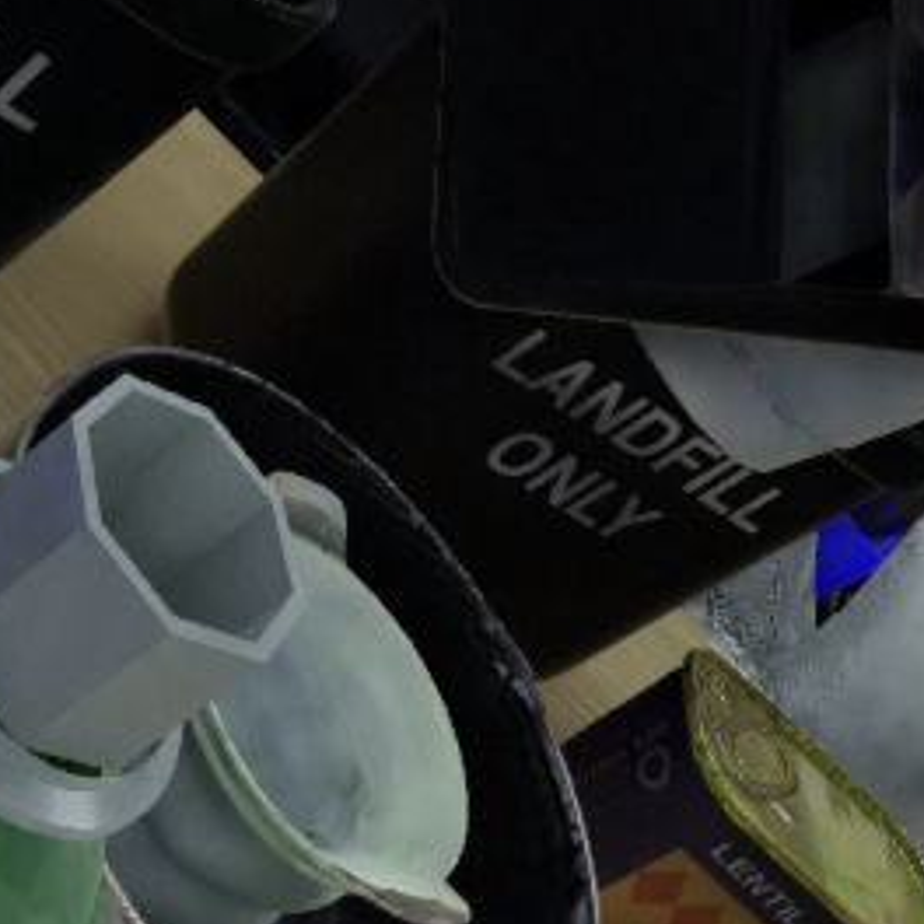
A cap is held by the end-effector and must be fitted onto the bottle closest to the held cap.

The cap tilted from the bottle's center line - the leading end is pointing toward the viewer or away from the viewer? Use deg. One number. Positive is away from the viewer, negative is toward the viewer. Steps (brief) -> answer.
If it were straight, the cap would be seen about 75° from end-on
It's seen about 74° from end-on
Its rear end leans 75 - 74 = 1° toward the viewer, so its leading end points away from the viewer
=> 1

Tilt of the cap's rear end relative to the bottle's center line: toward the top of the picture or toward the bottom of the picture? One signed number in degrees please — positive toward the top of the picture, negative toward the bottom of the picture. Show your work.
Leading end at [667, 252]
10 mm back along its center line: [810, 192]
If it were straight, that would be at [789, 161]
The difference has a component of 37.4 px toward the bottom of the picture
At about 16.49 px/mm, that's 37.4 / 16.49 = 2.3 mm
Its rear end leans asin(2.3 / 10) = 13° that way, so its leading end points toward the top of the picture
=> -13

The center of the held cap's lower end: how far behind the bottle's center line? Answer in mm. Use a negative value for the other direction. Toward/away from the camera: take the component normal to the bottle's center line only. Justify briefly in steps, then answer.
Leading end at [667, 252], bottle at [191, 510]
Gap along the axis ≈ 41.9 mm
Pushed straight on, it lands at [239, 573]
Its miss has a component of 3.4 px away from the viewer
Scale that way ≈ 7.33 px/mm
Offset = 3.4 / 7.33 = 0.5 mm
=> 0.5

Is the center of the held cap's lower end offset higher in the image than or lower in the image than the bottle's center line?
Lower

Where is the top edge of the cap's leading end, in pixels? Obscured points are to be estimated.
[563, 52]

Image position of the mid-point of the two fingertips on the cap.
[549, 144]

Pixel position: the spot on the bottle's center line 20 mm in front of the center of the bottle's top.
[376, 365]

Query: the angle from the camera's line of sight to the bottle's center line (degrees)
56

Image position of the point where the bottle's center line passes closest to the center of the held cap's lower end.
[607, 183]
